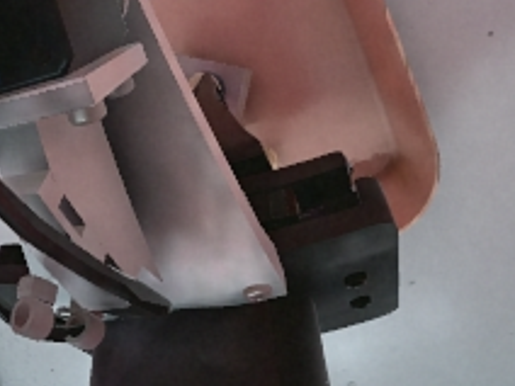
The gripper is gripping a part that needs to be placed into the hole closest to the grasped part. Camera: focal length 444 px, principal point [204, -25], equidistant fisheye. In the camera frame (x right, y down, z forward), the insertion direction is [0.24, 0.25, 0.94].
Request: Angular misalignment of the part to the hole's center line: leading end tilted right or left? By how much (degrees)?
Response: Unclear from this view: somewhere between 48° left and 24° right. A closer look or another angle would help.

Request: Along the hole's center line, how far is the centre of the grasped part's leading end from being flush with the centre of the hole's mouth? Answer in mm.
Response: Can't tell exactly from nearly end-on: roughly 0 to 13 mm. A look from the side would help.

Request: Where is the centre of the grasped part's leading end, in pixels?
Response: [203, 89]

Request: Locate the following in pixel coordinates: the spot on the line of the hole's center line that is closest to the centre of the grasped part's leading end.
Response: [204, 89]

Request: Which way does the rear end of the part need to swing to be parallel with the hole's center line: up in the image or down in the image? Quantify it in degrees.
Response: Unclear from this view: probably between 52° up and 20° down. A closer look or another angle would help.

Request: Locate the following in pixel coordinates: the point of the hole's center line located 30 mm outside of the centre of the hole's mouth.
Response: [188, 89]

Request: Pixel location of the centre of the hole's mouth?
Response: [207, 89]

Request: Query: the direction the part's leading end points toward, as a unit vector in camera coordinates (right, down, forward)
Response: [0.14, 0.04, 0.99]

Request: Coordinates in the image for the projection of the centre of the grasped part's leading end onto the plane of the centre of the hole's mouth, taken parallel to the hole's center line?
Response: [205, 89]

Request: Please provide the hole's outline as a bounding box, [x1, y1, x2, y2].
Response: [189, 71, 225, 107]

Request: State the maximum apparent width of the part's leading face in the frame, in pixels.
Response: 34 px

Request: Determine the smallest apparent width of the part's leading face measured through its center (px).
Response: 32 px

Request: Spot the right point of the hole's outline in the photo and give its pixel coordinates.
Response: [225, 89]

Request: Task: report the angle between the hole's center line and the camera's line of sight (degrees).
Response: 14°

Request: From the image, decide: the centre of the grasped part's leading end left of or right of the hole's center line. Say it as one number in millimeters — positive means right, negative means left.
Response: -1

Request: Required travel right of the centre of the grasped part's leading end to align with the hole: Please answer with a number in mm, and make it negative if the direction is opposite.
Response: 1
